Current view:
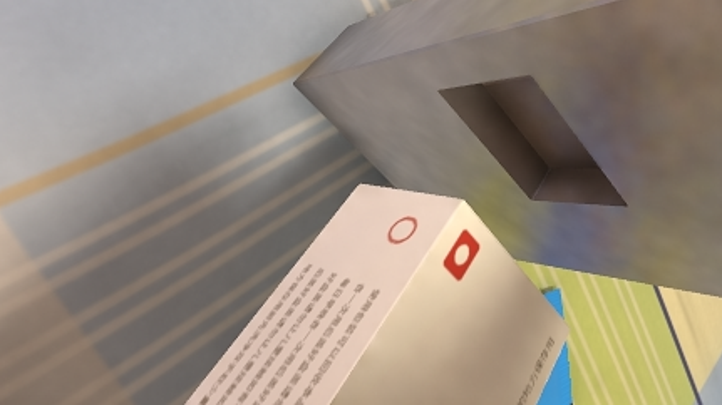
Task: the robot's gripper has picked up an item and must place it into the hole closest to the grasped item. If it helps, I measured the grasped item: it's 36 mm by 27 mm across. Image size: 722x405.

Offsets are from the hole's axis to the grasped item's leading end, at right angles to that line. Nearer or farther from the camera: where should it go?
farther
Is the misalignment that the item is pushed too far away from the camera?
No
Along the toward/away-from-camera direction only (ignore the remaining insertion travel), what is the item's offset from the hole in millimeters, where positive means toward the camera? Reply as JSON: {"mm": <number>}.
{"mm": 5.2}
